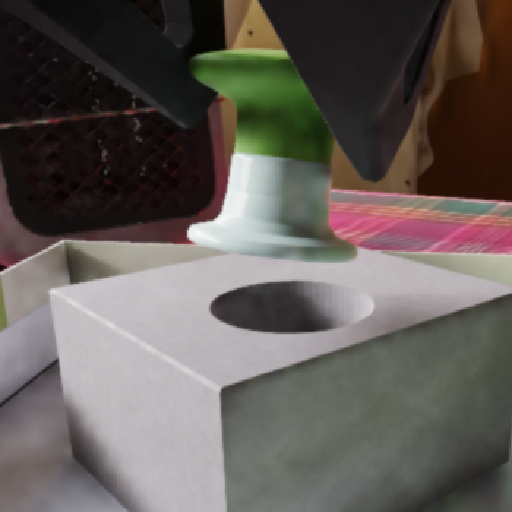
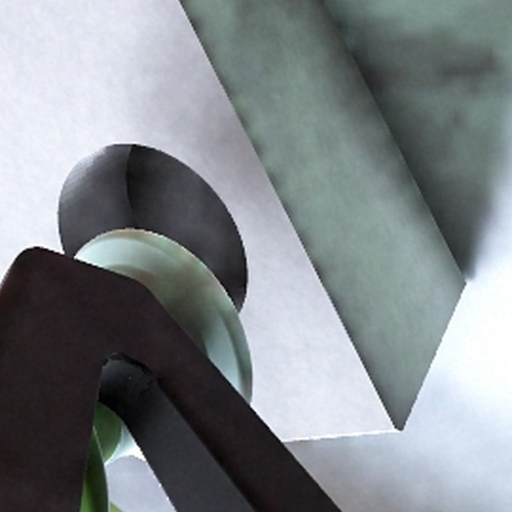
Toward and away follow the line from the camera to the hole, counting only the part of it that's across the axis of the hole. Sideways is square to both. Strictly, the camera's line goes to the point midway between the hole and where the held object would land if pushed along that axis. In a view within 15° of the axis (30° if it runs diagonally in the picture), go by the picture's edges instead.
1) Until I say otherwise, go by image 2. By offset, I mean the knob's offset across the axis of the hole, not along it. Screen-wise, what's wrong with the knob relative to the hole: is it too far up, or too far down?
It's too far down on the screen.
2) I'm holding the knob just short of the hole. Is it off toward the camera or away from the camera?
It's off toward the camera.
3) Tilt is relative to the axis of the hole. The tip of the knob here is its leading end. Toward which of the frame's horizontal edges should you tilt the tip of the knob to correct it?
Toward the top edge
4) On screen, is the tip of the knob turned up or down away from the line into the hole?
down
